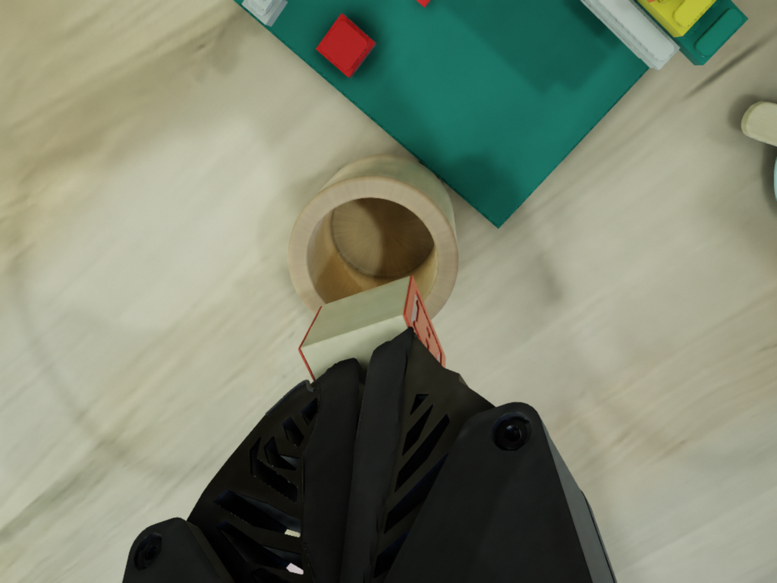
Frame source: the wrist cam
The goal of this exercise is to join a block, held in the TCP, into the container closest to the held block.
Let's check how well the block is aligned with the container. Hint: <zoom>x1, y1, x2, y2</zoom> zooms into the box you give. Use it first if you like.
<zoom>170, 80, 540, 450</zoom>
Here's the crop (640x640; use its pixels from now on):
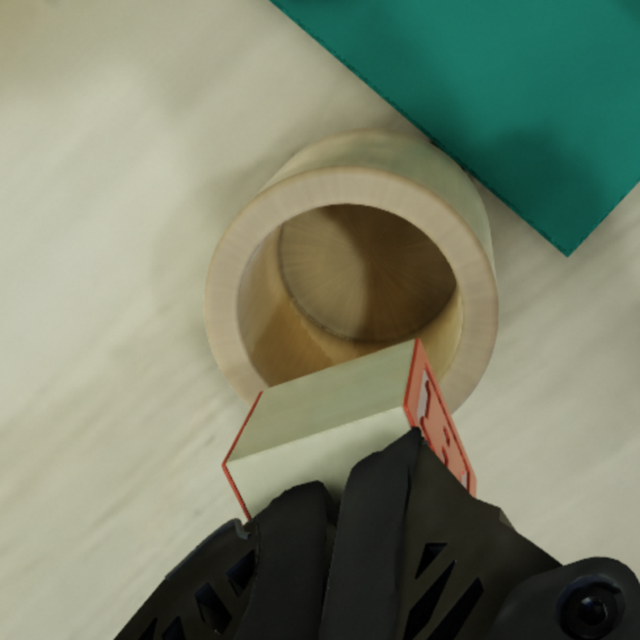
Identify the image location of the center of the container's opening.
(349, 316)
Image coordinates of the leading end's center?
(369, 435)
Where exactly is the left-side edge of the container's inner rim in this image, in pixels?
(238, 287)
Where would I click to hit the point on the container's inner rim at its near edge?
(376, 207)
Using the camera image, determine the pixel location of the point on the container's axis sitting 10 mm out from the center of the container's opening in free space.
(343, 332)
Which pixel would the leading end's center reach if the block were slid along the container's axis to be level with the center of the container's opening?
(379, 384)
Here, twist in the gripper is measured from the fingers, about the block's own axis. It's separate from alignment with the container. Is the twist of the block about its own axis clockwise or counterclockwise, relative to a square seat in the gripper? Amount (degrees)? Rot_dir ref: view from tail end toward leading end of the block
Clockwise, 4°
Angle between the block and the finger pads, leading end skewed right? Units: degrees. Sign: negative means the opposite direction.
0
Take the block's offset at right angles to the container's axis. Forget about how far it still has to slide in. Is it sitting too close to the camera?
No
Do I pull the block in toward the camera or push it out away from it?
Pull it in toward the camera, 12 mm.
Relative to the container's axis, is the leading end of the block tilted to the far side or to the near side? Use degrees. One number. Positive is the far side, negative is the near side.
-2
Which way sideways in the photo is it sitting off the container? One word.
right
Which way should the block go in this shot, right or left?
It should go left.
